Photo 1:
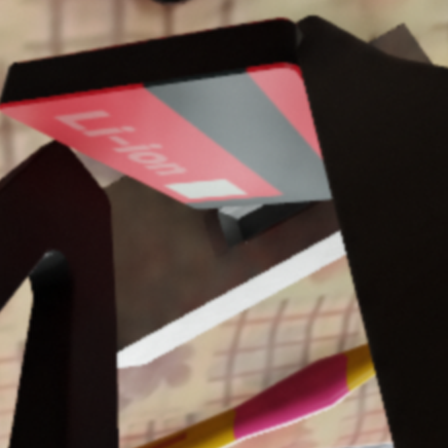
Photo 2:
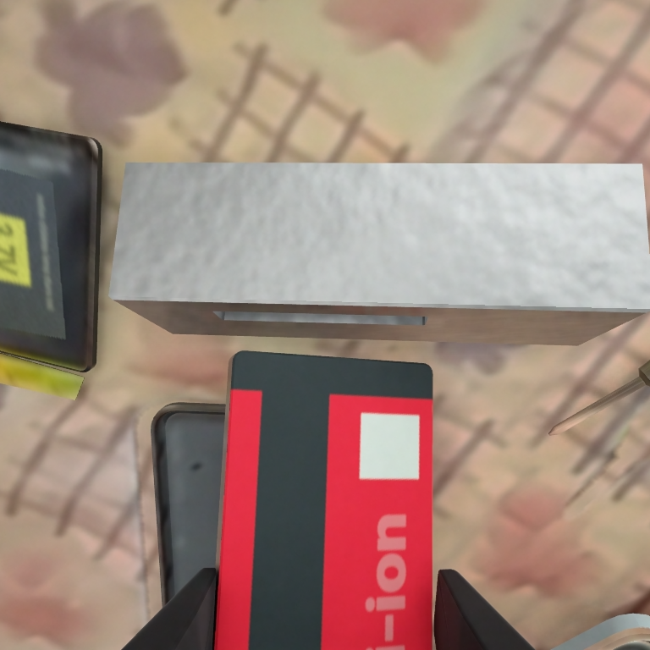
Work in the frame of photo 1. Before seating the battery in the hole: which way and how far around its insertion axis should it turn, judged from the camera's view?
counterclockwise 22°
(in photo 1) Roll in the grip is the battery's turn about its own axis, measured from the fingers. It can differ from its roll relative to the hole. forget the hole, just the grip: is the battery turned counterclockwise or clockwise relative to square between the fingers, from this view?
clockwise
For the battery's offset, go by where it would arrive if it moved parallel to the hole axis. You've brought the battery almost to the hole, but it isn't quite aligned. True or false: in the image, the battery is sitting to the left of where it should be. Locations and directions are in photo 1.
True
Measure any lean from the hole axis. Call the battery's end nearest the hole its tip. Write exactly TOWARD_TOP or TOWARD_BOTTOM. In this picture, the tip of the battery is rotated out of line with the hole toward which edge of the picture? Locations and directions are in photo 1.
TOWARD_BOTTOM
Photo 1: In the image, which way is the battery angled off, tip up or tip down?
Tip down
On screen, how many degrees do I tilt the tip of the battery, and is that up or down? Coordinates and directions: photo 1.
2°, up
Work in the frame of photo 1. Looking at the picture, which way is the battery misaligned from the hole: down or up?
Down
